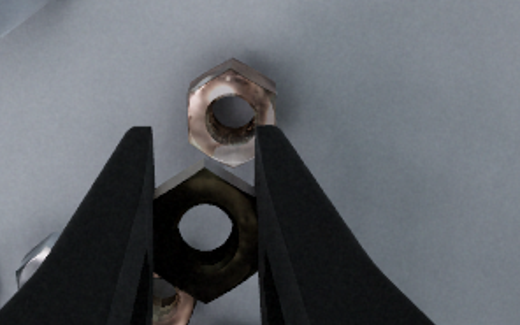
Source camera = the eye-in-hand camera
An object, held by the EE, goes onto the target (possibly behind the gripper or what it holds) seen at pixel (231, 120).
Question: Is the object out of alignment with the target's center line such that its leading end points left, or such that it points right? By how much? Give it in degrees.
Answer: 4° left

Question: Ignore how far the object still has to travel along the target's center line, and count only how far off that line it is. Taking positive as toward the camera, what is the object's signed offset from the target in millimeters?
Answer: -4.0 mm

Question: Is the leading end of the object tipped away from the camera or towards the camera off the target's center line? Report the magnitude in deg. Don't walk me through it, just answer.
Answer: 13° away

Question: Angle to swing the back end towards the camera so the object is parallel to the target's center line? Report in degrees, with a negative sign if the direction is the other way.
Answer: -13
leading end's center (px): (205, 220)
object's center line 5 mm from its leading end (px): (205, 231)

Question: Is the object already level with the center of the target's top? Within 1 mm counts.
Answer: no
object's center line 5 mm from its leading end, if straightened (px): (201, 239)
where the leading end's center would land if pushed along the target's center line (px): (219, 140)
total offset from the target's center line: 0.0043 m
